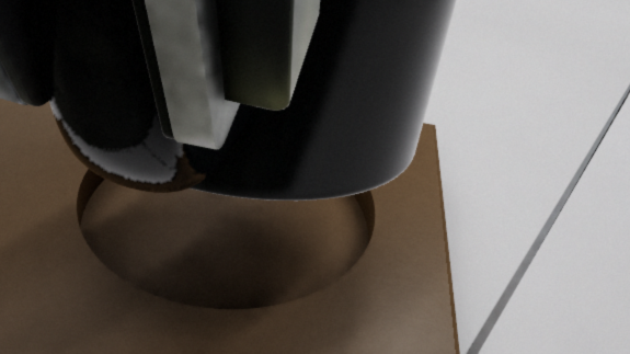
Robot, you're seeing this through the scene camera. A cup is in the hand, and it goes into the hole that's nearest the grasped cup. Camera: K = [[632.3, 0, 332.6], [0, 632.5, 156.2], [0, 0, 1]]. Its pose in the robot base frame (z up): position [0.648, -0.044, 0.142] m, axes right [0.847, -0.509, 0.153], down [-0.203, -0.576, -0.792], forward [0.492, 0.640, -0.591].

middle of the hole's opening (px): x=232, y=193
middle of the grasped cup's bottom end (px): x=247, y=117
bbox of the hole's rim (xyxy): [77, 112, 375, 309]
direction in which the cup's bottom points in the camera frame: [-0.19, 0.89, 0.41]
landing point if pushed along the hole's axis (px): x=237, y=223
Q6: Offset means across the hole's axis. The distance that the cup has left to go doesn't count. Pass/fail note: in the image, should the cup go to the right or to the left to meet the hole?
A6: To the left
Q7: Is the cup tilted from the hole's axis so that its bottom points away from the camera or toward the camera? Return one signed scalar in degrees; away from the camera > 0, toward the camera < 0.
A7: -11
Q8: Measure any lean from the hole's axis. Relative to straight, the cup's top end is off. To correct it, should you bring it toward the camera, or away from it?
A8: toward
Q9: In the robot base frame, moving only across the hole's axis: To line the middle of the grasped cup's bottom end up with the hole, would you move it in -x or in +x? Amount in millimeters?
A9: 3.6 mm +x
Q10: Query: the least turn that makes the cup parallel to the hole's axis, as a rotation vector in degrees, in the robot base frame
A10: [9, -8, 0]
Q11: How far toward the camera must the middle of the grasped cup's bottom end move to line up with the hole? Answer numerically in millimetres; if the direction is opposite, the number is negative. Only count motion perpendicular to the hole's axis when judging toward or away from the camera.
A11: -12.1
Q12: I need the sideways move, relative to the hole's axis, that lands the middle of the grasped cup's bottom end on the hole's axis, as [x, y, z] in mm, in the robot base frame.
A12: [3.6, 11.8, 0.0]
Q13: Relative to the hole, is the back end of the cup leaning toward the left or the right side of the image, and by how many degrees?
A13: Toward the right side, 3 degrees
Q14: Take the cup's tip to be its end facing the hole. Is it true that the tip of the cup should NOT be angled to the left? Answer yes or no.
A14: yes
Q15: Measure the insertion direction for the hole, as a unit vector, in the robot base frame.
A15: [0.00, 0.00, -1.00]
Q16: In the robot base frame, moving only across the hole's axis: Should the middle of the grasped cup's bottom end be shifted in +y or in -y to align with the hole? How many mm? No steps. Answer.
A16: 11.8 mm +y
